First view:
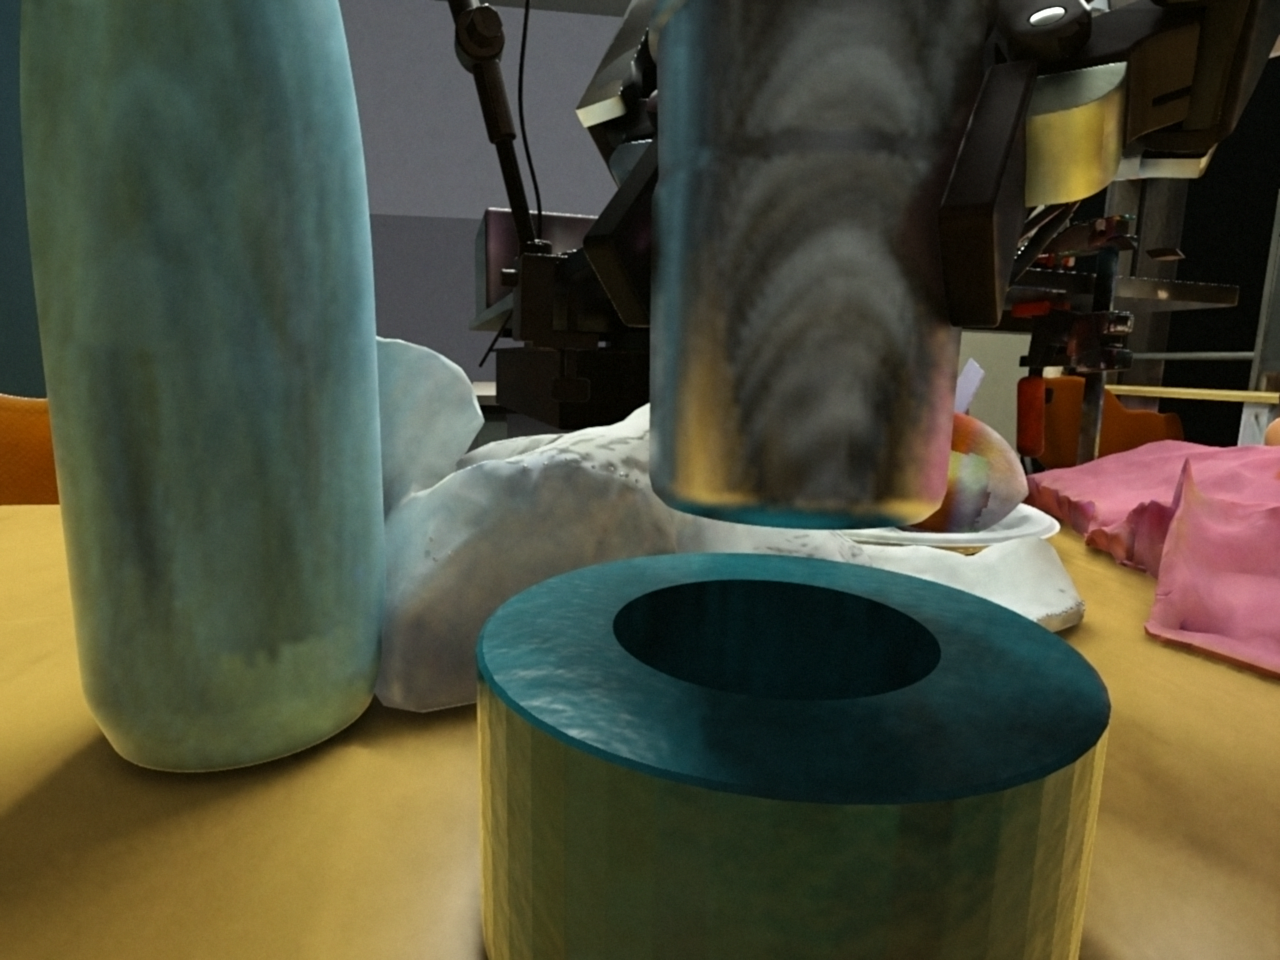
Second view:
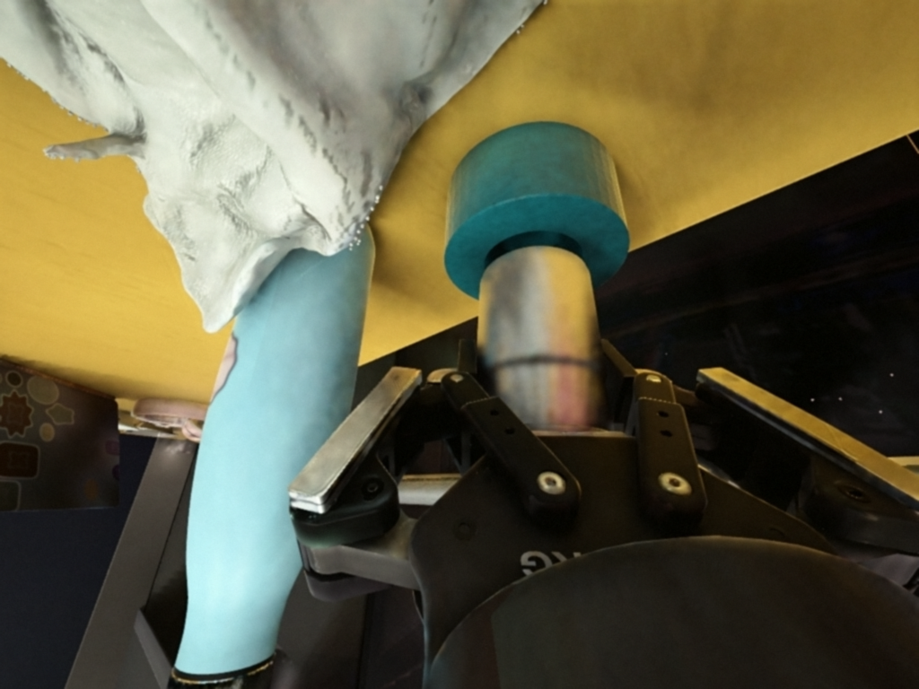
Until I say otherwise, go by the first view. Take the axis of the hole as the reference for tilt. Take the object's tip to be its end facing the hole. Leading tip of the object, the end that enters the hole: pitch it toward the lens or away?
Away
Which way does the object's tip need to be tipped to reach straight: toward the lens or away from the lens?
Away from the lens, by 3°.
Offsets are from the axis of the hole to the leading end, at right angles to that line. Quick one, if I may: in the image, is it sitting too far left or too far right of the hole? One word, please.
right
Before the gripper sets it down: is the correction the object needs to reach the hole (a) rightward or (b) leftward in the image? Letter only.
b
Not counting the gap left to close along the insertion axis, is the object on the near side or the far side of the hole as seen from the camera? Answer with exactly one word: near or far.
far
